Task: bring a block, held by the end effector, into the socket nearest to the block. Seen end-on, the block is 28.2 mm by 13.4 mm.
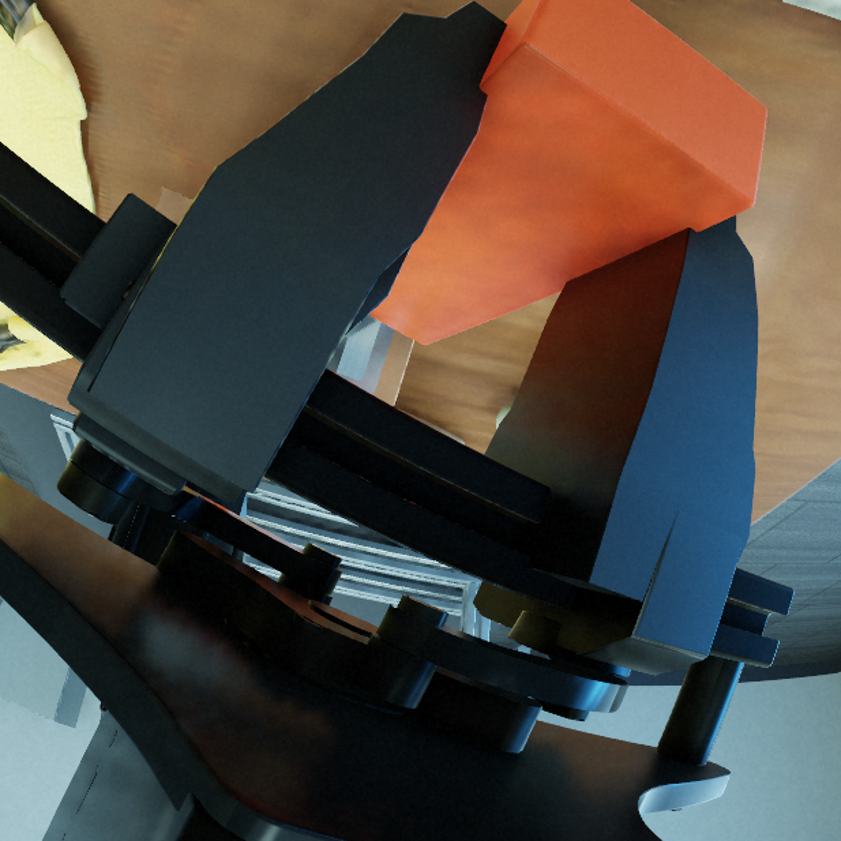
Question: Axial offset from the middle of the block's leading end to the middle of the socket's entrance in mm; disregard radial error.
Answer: Hard to tell when looking along the axis: about 0 to 14 mm. A side view would help.

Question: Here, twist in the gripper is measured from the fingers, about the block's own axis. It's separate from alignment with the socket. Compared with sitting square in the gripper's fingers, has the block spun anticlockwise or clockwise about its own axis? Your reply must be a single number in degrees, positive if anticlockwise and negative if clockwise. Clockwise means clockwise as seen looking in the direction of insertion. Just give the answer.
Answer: 2
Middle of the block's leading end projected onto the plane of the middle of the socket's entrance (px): (364, 295)
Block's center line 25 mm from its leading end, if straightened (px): (415, 256)

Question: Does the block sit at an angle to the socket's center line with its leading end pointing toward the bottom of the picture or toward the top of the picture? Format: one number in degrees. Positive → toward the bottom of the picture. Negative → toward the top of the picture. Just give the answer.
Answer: 2

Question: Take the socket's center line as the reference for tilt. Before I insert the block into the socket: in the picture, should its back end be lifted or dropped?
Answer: Dropped

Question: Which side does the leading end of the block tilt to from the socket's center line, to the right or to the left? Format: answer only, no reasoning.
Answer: Left

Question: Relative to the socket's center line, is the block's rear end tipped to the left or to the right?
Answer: Right

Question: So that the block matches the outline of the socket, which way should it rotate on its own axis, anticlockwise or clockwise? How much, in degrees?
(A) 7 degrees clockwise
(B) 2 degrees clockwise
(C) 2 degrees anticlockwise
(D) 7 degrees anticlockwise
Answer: D

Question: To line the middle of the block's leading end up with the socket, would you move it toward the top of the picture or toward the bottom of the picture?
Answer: Down
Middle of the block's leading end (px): (378, 285)
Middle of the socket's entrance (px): (307, 323)
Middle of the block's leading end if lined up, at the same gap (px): (316, 315)
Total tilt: 4 degrees
